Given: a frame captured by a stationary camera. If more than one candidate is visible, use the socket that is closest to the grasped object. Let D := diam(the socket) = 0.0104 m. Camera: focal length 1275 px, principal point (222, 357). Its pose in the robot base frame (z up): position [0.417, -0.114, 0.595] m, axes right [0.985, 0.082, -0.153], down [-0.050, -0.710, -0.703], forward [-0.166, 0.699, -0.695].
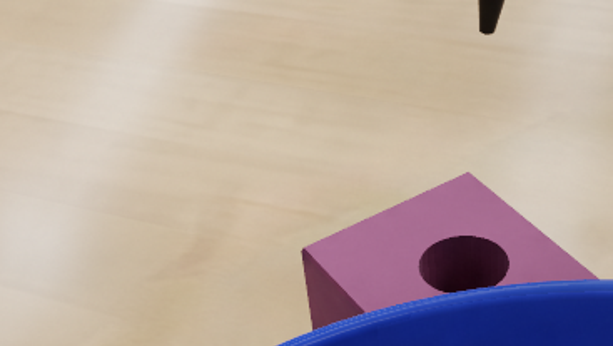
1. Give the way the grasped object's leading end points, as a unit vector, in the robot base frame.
[-0.12, 0.06, -0.99]
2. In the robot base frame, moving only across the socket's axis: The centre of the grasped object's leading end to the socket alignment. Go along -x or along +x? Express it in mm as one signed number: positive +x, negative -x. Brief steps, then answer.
Move right ≈ -3.0 mm, along [1.00, -0.04, 0.00]
Move farther from the camera ≈ 0.1 mm, along [0.04, 1.00, 0.00]
x: -3.0 × 1.0 + 0.1 × 0.04 = -3.0 mm
So: -3.0
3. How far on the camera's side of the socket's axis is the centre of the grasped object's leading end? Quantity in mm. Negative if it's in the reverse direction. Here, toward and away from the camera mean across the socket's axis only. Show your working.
Leading end at (487, 29), socket at (463, 264)
Gap along the axis ≈ 31.0 mm
Pushed straight in, it lands at (489, 264)
Its miss has a component of 0.6 px closer to the camera
Scale that way ≈ 5.66 px/mm
Offset = 0.6 / 5.66 = 0.1 mm
So: +0.1
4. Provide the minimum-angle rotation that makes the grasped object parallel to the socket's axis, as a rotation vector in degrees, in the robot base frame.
[-3, -7, 0]
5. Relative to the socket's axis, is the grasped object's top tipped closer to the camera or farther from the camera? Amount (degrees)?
Closer, 3 deg
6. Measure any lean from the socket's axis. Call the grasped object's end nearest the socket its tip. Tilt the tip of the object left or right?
Right
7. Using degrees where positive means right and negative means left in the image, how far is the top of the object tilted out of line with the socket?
7°
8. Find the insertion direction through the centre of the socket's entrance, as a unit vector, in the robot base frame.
[0.00, 0.00, -1.00]
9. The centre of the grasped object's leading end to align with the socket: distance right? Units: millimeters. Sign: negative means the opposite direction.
-3.0
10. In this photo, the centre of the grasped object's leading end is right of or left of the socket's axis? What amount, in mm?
Right, 3.0 mm
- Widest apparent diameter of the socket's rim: 91 px
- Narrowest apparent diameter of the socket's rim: 58 px
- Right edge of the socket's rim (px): (509, 262)
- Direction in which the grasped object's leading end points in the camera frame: [0.04, 0.66, 0.75]
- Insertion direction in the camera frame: [0.15, 0.70, 0.70]
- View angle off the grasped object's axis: 56 deg
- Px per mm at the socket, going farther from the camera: 5.6
